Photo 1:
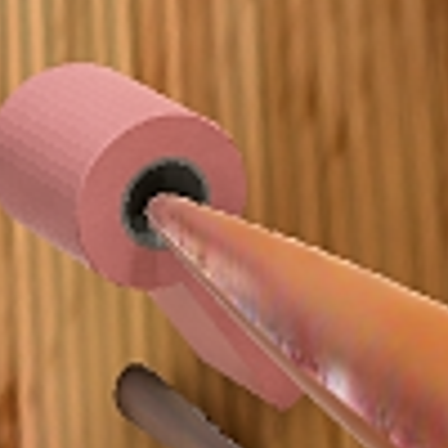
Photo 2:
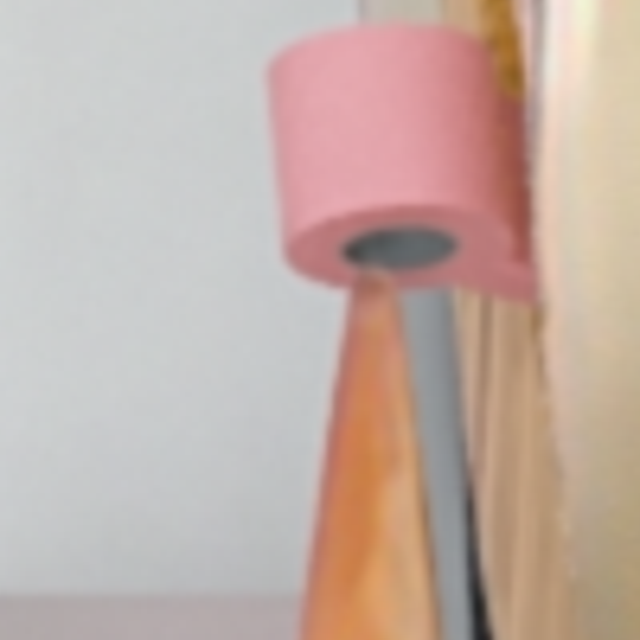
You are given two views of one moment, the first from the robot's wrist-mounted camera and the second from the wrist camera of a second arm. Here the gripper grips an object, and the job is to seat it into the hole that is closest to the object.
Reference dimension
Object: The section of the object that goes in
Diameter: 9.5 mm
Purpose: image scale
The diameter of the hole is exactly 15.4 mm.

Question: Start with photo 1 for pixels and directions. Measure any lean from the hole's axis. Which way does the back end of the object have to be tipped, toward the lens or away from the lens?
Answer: Away from the lens
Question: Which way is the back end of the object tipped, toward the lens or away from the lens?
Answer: Toward the lens
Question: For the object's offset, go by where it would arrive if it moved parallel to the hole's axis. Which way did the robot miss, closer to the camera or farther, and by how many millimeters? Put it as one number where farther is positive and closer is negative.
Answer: -4 mm
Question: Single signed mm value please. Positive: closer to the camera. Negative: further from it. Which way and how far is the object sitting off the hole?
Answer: 4
